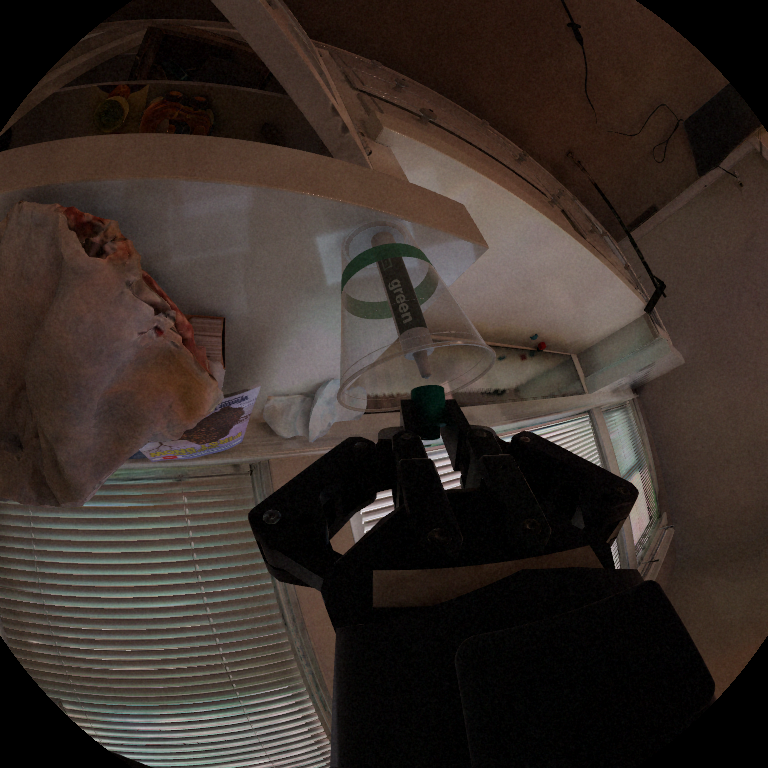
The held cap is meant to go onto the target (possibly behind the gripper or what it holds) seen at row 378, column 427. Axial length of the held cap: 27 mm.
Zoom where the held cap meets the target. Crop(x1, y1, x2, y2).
crop(380, 350, 480, 450)
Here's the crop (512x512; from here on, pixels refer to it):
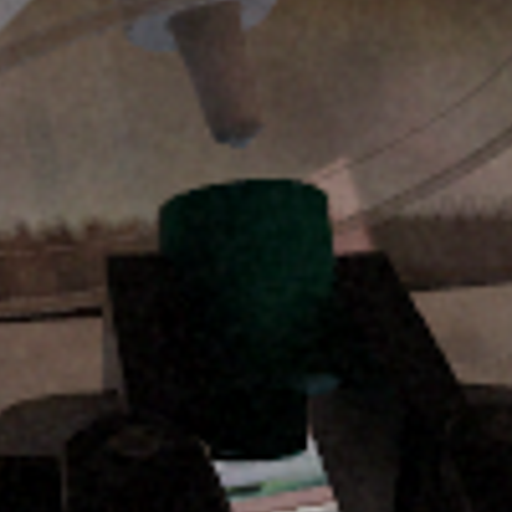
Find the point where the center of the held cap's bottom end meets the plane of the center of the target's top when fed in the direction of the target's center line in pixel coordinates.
[226, 147]
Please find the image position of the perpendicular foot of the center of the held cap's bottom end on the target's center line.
[258, 196]
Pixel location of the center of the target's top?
[242, 143]
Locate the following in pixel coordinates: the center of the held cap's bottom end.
[241, 201]
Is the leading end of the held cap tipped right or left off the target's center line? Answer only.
right
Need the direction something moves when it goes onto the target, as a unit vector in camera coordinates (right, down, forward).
[-0.23, -0.91, 0.34]
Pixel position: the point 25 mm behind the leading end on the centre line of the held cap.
[254, 435]
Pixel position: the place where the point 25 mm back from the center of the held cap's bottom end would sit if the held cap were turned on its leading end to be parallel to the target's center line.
[306, 426]
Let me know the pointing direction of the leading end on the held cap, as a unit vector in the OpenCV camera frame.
[-0.02, -0.95, 0.31]
